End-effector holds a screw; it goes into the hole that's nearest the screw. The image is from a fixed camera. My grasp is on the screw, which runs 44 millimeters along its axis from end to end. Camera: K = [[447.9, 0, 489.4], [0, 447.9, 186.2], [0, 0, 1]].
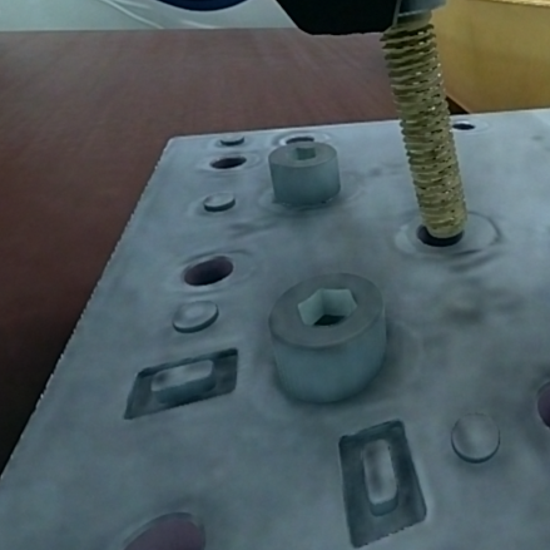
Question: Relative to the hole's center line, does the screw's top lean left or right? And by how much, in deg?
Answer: Left, 11°

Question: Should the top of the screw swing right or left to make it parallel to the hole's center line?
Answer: Right

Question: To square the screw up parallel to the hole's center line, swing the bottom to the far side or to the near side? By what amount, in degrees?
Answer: Far side, 1°

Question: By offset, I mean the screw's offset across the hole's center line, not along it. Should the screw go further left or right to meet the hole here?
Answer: left

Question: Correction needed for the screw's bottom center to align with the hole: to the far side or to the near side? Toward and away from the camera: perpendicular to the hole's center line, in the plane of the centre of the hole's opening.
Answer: Far side

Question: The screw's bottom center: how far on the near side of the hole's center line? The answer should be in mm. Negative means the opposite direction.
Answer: +2.3
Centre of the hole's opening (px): [440, 232]
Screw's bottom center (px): [447, 228]
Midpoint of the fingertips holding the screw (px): [365, 7]
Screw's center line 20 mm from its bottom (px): [425, 119]
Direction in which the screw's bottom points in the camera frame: [0.13, 0.88, 0.45]
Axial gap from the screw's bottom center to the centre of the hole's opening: 2.4 mm
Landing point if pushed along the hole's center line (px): [447, 240]
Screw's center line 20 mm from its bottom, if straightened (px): [450, 118]
